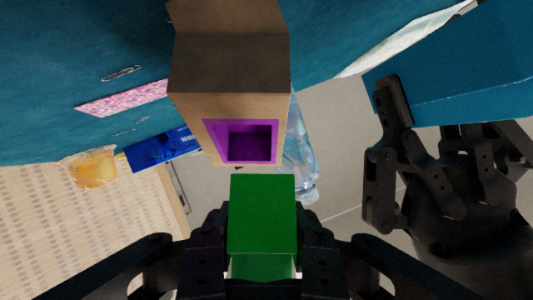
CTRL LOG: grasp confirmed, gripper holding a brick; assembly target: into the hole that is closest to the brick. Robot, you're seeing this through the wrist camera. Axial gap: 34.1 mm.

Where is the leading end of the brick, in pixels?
x=262, y=188

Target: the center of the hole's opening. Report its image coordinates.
x=245, y=145

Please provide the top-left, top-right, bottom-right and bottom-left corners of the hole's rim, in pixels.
x=210, y=124, x=272, y=124, x=271, y=161, x=227, y=160

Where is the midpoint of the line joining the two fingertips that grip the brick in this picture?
x=261, y=221

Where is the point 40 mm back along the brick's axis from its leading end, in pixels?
x=261, y=261

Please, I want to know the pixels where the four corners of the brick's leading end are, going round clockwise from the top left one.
x=230, y=173, x=294, y=173, x=284, y=198, x=239, y=197

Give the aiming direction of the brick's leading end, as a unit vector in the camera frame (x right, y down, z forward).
[0.00, -0.93, 0.36]

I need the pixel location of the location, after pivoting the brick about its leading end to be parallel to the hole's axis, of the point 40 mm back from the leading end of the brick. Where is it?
x=261, y=261

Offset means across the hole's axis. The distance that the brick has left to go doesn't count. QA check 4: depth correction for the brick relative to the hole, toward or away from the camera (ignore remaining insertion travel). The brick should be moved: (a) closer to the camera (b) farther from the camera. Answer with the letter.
b

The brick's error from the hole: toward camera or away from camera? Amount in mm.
Toward camera, 19.5 mm.

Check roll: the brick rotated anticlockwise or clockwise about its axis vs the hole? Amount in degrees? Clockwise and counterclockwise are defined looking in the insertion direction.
clockwise, 2 deg
